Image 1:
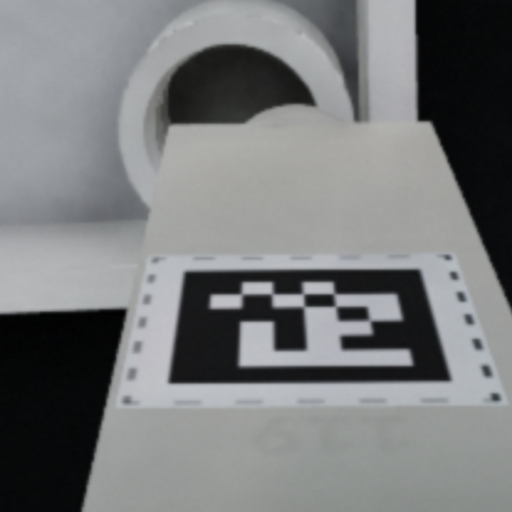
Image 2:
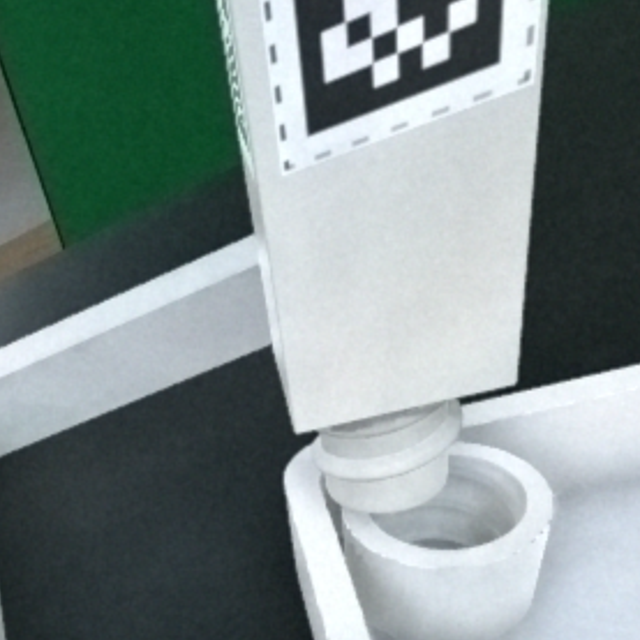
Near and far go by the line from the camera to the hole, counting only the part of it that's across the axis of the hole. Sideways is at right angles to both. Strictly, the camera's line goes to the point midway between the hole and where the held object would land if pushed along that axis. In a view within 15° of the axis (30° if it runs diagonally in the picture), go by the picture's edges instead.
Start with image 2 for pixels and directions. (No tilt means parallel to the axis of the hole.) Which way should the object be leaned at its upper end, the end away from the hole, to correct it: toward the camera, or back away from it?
Toward the camera
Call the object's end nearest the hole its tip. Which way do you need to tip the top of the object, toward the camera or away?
toward
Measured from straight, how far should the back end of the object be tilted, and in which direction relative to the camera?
5°, toward the camera
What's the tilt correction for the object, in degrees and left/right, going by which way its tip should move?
2° left
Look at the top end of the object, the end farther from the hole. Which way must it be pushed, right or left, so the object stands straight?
Right
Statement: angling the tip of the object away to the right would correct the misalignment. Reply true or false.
false
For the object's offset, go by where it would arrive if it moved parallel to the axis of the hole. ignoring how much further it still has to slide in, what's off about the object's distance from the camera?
it's too far
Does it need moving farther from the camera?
No.
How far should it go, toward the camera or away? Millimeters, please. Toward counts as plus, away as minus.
+2.9 mm
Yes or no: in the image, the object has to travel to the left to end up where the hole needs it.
No
